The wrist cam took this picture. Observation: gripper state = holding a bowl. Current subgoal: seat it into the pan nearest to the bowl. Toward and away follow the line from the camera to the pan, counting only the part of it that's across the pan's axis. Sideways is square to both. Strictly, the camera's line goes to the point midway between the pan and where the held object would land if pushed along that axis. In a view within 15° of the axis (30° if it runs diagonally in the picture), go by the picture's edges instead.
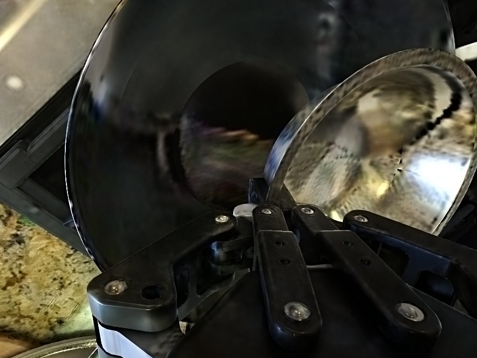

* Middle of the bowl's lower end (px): (320, 164)
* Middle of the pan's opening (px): (287, 173)
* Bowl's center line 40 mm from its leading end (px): (368, 189)
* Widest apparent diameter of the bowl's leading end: 114 px
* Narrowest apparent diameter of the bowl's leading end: 80 px
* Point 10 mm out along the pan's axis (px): (296, 179)
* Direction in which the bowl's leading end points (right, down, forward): [-0.35, -0.43, 0.83]
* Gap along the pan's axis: 7.1 mm
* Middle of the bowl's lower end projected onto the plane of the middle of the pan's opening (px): (313, 160)
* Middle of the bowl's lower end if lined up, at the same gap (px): (293, 177)

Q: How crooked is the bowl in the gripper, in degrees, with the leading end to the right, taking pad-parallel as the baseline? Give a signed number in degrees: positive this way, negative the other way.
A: -19

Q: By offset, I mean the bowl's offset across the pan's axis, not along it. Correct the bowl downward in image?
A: Yes

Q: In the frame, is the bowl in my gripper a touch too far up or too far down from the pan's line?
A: up

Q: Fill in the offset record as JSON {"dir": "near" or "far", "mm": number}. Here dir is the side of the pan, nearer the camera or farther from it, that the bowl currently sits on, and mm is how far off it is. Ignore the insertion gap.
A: {"dir": "far", "mm": 12.8}

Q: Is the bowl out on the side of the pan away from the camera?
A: Yes
